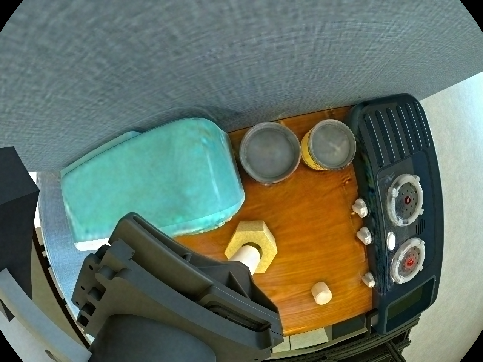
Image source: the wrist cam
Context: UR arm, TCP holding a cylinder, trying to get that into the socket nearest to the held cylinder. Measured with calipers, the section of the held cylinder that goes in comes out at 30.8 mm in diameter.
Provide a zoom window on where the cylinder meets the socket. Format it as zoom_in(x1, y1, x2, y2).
zoom_in(200, 210, 300, 310)
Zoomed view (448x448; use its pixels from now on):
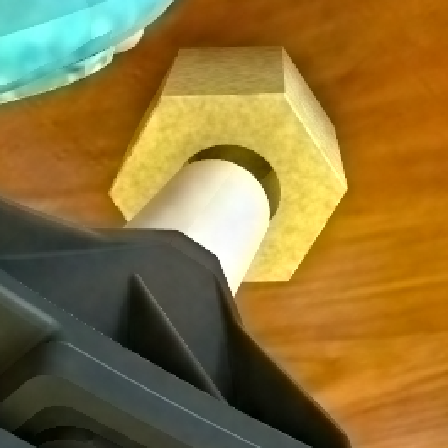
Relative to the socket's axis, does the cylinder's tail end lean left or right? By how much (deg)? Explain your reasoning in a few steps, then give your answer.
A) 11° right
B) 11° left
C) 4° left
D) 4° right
Leading end at (216, 209)
20 mm back along its center line: (197, 234)
If it were straight, that would be at (211, 241)
The difference has a component of 14.7 px left
At about 3.95 px/mm, that's 14.7 / 3.95 = 3.7 mm
Its tail end leans asin(3.7 / 20) = 11° that way, so its leading end points right
=> B
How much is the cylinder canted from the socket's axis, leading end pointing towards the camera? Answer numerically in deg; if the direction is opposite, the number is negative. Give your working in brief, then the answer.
Leading end at (216, 209)
20 mm back along its center line: (197, 234)
If it were straight, that would be at (211, 241)
The difference has a component of 4.7 px closer to the camera
At about 3.43 px/mm, that's 4.7 / 3.43 = 1.4 mm
Its tail end leans asin(1.4 / 20) = 4° that way, so its leading end points farther from the camera
=> -4
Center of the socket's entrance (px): (226, 193)
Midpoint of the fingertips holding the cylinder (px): (138, 293)
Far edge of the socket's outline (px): (220, 240)
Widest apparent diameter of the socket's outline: 108 px
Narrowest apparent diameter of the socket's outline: 95 px
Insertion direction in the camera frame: [0.09, -0.05, 0.99]
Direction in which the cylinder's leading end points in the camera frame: [0.27, 0.04, 0.96]
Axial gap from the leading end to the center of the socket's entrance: 14.2 mm
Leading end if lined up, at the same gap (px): (224, 214)
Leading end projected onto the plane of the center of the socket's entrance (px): (219, 189)
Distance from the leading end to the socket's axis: 2.5 mm
